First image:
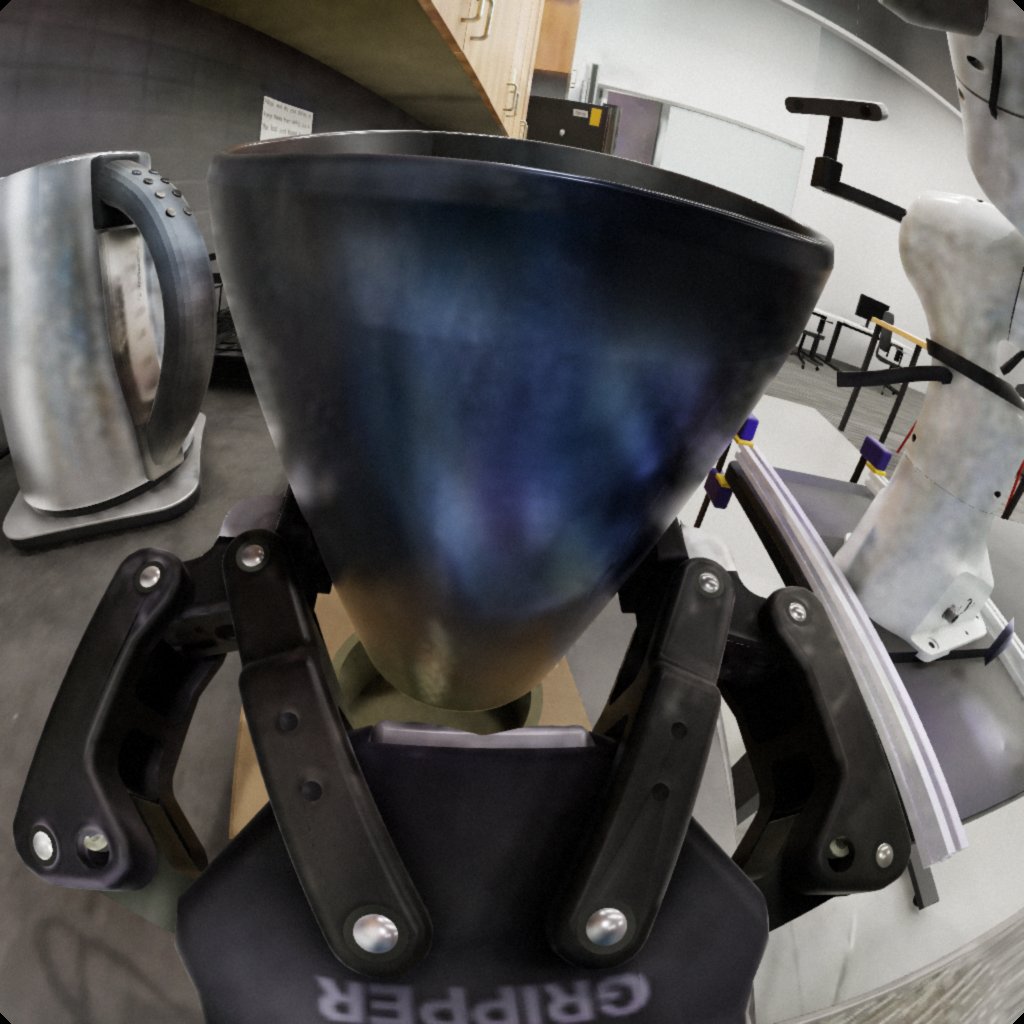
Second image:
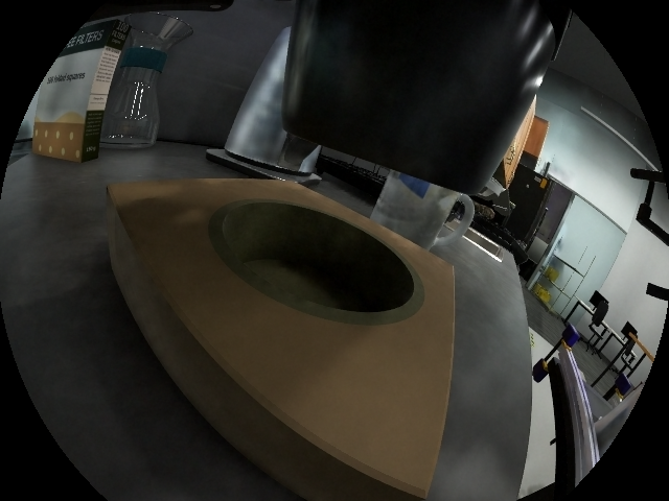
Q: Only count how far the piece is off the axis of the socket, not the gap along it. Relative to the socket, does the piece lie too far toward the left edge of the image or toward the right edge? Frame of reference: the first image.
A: It lies too far toward the right edge.
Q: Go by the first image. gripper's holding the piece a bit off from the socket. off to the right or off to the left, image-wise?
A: to the right
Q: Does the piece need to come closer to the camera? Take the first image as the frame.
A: No.
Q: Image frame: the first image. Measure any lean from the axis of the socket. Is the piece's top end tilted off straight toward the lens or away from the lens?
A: Toward the lens, 10 degrees.
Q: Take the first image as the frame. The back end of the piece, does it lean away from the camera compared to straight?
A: No
